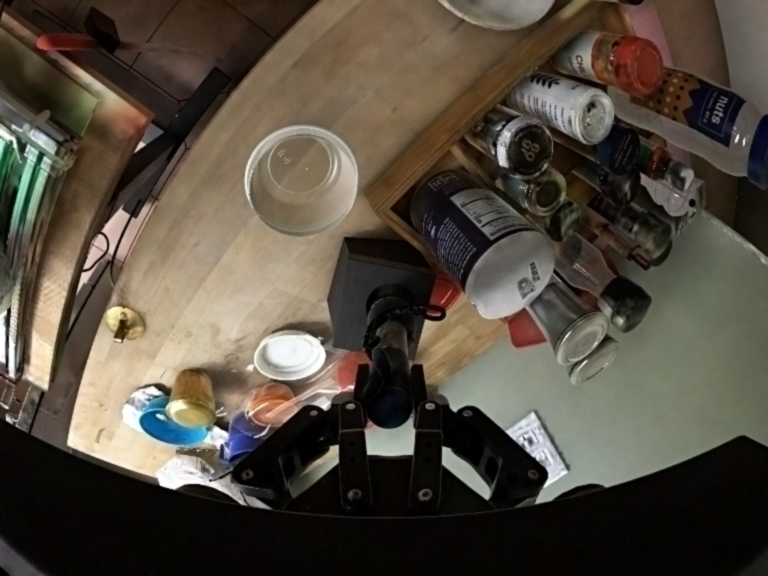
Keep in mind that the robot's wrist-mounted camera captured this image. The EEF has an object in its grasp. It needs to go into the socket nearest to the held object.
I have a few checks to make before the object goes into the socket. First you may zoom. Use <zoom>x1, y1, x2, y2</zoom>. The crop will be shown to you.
<zoom>300, 250, 490, 440</zoom>
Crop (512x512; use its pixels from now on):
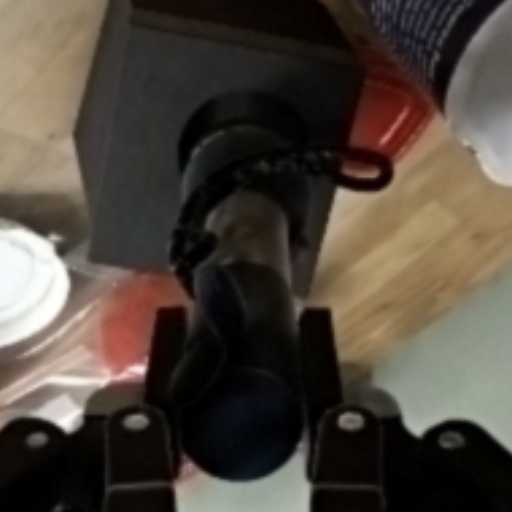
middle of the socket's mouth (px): (246, 155)
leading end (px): (247, 173)
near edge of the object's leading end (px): (238, 116)
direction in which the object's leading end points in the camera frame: [0.03, -0.29, 0.96]
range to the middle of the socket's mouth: 33.2 cm
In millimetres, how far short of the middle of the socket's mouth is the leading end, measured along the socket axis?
Hard to tell from this far: roughly 0 to 18 mm. A closer look would settle it.
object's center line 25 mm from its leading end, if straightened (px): (252, 201)
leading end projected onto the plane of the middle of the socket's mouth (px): (246, 163)
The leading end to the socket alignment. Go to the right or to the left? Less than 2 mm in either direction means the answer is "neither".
neither
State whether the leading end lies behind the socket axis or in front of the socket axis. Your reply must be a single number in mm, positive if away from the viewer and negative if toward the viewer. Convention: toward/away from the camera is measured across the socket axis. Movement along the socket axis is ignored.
3.1
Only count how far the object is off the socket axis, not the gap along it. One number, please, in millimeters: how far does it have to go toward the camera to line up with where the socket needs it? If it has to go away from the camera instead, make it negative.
+3.1 mm
